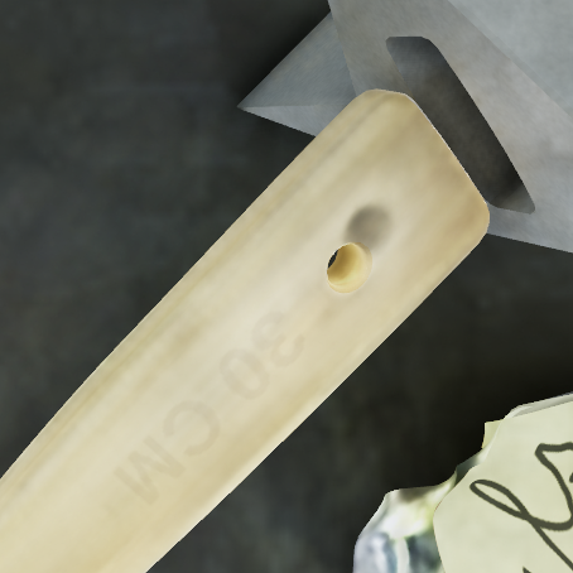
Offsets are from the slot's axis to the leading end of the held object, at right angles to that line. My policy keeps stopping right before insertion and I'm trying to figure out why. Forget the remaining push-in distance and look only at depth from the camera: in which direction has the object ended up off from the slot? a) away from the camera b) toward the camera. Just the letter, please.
a
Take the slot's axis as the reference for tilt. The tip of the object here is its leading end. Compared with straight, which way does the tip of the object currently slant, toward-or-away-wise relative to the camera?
Toward the camera
